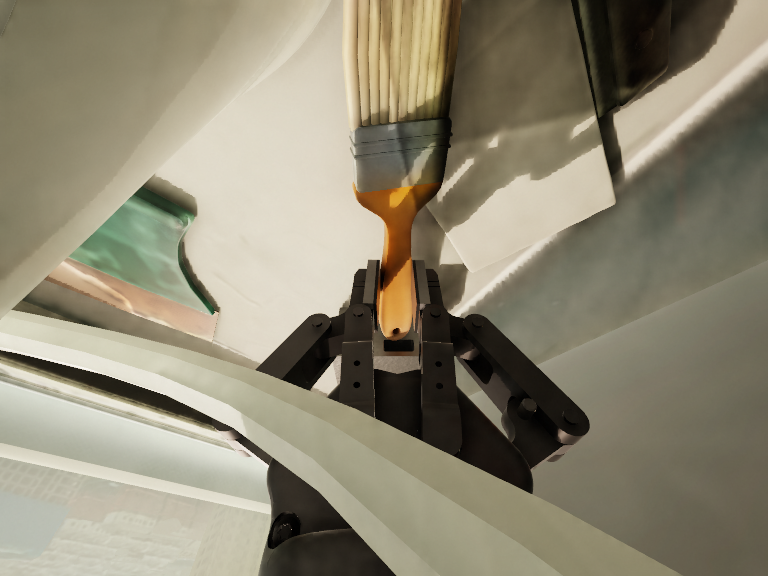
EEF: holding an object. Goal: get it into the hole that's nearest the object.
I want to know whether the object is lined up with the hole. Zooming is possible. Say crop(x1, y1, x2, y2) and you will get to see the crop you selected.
crop(330, 230, 480, 380)
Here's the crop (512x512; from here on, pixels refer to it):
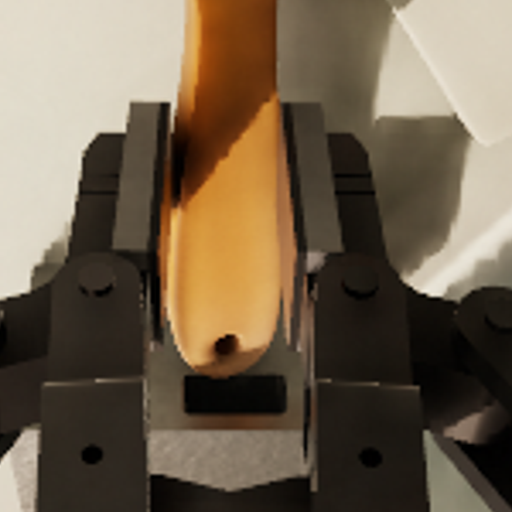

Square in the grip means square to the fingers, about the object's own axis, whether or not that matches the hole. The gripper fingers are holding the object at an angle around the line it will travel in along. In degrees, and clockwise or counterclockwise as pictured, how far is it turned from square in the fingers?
14 degrees, counterclockwise

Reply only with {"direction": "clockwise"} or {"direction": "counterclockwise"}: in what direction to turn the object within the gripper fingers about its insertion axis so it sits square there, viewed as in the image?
{"direction": "clockwise"}

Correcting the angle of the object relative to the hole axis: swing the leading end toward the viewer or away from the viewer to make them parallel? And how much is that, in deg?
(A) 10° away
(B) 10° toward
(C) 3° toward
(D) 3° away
C

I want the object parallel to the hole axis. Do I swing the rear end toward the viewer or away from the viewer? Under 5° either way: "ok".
ok

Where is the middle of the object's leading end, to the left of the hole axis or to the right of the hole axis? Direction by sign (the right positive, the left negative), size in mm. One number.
-2.4

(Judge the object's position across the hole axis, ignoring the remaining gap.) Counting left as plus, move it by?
-2.4 mm

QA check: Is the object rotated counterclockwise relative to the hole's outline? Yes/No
Yes

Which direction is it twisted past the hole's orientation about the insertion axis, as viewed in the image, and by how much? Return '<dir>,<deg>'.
counterclockwise,14

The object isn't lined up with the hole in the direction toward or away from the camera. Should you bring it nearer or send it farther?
Nearer

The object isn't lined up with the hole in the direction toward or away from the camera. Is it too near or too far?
Too far
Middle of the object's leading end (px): (222, 362)
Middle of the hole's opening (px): (233, 394)
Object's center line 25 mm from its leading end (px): (223, 284)
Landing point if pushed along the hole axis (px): (222, 365)
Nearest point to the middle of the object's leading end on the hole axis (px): (233, 390)
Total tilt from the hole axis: 3°
